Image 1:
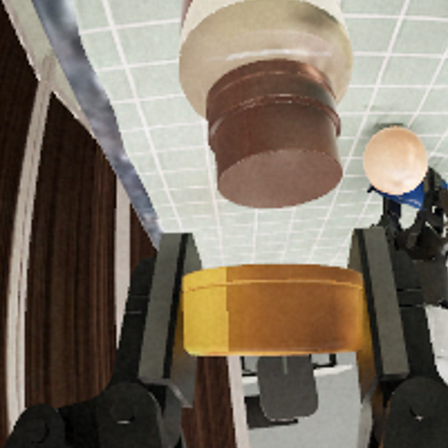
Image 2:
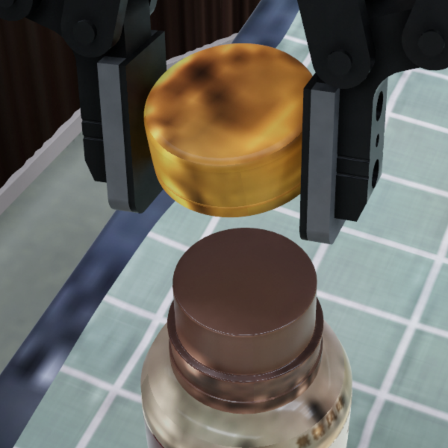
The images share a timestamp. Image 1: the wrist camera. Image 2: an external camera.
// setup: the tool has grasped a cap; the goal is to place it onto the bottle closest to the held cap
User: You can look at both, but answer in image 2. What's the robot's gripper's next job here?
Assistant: Swing the cap's tail end 7° to the right and 4° further from the camera, pivoting on its leading end. Shift the cap 1 mm to the right and 13 mm nearer to the camera. Then push it straight on.
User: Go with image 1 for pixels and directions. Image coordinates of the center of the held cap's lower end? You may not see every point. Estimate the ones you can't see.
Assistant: (272, 279)
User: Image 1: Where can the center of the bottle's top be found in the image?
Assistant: (280, 183)
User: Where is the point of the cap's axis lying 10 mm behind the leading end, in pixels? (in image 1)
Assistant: (273, 324)
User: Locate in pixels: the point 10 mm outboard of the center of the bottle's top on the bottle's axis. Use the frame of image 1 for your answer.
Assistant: (285, 217)
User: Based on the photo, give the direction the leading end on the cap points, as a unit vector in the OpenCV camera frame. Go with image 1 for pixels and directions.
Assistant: [-0.02, -0.96, 0.26]
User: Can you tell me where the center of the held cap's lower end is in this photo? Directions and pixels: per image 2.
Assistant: (240, 151)
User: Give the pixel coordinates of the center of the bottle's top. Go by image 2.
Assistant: (244, 278)
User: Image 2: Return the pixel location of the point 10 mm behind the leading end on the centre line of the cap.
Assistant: (234, 120)
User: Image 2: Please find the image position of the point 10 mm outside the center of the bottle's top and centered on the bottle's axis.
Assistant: (244, 250)
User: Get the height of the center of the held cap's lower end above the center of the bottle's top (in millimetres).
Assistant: 30
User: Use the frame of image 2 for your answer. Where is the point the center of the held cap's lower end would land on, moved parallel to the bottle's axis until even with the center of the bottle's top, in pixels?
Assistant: (240, 239)
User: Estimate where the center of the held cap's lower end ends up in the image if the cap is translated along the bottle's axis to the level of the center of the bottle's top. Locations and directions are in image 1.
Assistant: (259, 164)
